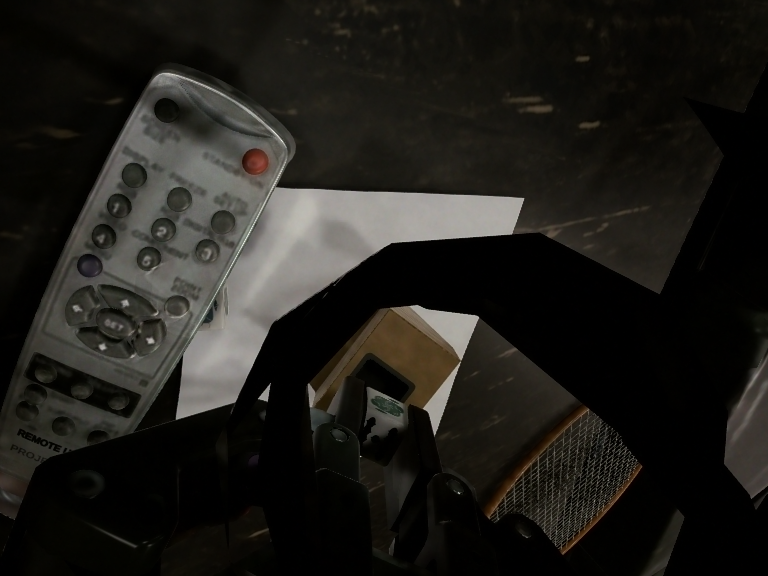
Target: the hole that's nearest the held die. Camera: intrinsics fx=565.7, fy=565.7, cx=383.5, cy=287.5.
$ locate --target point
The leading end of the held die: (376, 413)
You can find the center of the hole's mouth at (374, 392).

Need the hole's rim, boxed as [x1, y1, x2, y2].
[338, 357, 410, 426]
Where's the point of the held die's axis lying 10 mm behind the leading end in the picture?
(376, 428)
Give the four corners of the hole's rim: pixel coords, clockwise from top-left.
(369, 357), (410, 387), (379, 426), (338, 397)
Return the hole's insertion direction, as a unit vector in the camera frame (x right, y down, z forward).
[-0.03, -0.15, 0.99]
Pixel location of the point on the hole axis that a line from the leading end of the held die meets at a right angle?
(376, 418)
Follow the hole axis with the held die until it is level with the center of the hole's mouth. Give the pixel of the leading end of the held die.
(375, 388)
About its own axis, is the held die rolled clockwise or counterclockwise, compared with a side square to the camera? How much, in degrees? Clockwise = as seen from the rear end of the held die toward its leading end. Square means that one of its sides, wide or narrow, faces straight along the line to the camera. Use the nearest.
28° clockwise
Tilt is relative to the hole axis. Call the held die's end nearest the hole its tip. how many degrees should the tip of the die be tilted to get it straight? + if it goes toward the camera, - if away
-6°
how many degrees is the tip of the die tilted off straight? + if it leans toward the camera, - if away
+6°
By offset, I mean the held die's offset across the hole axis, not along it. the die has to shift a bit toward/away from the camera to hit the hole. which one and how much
away, 2 mm
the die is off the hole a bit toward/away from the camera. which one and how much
toward, 2 mm
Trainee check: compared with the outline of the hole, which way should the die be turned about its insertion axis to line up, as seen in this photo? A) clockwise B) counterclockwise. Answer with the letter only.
A
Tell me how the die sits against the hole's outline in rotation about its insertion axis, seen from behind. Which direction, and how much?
Counterclockwise, 9 degrees
